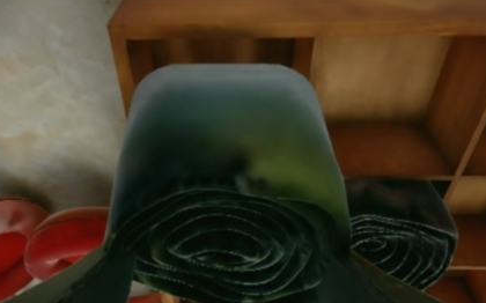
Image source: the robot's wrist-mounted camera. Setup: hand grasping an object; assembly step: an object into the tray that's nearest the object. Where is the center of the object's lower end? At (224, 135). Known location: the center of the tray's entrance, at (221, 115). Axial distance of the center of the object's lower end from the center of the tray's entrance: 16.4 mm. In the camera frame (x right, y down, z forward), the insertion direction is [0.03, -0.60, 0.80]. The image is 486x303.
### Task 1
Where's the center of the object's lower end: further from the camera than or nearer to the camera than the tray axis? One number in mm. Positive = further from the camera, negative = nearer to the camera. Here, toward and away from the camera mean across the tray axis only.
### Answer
-1

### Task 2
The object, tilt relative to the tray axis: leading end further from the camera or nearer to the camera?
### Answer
Nearer

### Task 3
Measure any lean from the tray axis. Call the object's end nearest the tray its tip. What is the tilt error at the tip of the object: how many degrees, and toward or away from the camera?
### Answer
5° toward the camera

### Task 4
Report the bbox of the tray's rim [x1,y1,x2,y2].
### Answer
[125, 36, 315, 175]

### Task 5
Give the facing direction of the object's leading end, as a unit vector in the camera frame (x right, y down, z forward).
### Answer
[0.03, -0.67, 0.74]

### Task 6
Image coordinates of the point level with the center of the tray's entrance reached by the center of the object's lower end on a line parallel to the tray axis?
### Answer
(224, 114)

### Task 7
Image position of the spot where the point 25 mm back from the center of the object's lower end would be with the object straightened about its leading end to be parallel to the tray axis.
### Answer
(223, 174)
